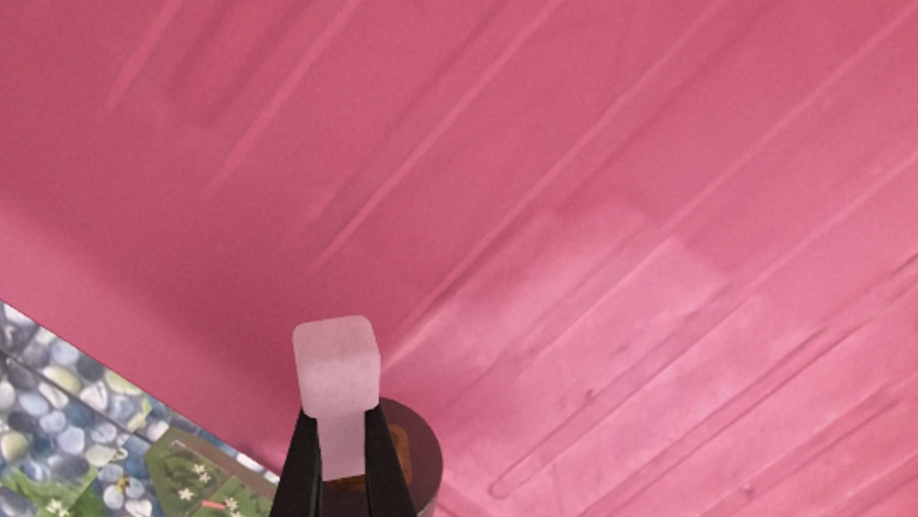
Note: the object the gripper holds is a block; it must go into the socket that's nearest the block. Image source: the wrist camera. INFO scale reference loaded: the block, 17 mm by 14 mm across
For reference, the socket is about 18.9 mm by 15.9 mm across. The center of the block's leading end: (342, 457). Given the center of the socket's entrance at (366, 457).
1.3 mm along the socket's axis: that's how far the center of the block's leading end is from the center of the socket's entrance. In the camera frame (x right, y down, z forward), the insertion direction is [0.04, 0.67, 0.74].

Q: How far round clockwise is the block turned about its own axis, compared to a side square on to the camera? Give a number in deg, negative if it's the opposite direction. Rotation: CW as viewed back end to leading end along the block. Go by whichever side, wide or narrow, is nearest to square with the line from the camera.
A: -7.1
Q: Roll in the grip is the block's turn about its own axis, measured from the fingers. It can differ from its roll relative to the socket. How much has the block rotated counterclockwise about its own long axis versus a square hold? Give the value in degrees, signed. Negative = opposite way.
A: +9.3
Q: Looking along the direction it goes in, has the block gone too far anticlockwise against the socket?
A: Yes
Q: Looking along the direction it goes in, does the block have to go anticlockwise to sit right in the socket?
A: No
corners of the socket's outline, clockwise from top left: (332, 432), (398, 430), (404, 483), (332, 485)
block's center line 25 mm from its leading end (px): (339, 406)
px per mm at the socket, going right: 3.7
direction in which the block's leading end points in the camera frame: [0.03, 0.67, 0.74]
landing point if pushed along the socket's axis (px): (342, 459)
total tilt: 0.4 degrees
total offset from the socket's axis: 7 mm
